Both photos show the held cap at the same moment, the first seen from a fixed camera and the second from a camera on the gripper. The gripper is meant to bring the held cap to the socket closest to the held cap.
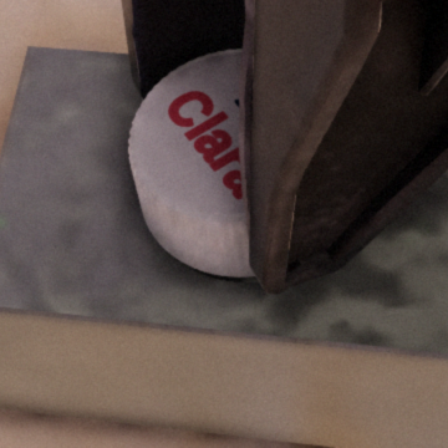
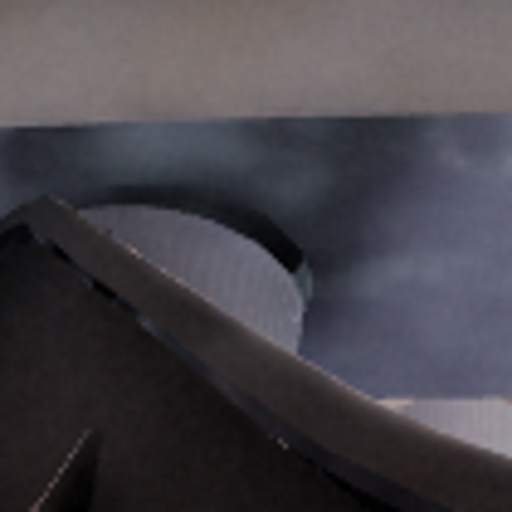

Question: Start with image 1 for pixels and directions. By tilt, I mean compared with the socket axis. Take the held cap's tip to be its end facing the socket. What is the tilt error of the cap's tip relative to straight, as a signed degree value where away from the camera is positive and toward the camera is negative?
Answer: +2.0°

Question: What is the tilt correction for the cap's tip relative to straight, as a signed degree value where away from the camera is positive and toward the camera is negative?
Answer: -2.0°

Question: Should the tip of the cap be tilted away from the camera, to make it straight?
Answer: No

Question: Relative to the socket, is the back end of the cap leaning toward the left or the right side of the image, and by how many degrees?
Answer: Toward the left side, 5.6 degrees
